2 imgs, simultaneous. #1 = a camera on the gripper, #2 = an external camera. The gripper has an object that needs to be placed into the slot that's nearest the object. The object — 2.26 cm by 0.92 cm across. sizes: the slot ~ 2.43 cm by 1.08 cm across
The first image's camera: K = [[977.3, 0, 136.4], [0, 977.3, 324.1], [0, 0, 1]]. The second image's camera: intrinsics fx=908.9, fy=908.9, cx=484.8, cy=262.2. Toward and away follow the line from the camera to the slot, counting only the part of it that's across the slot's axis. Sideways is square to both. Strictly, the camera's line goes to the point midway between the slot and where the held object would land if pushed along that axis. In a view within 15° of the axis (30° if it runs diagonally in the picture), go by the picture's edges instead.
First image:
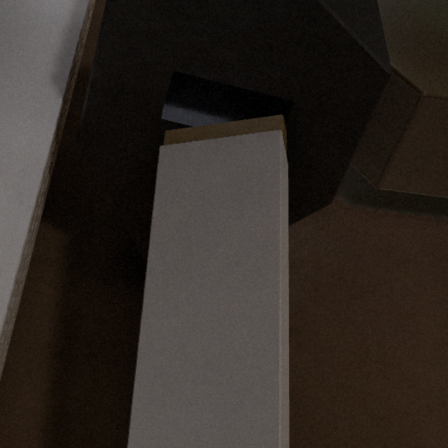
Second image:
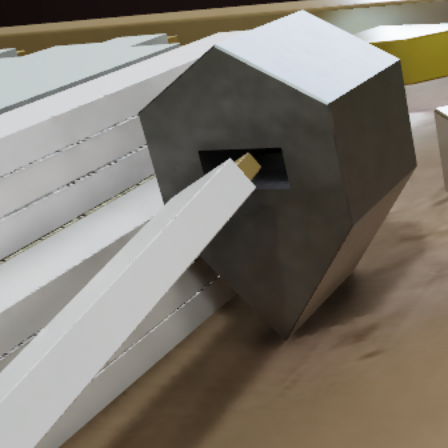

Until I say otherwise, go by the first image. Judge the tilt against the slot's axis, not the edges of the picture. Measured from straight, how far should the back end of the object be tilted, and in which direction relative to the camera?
10°, toward the camera
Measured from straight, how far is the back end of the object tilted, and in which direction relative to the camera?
10°, away from the camera
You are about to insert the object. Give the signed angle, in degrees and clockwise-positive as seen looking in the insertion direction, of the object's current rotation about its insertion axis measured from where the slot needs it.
-27°
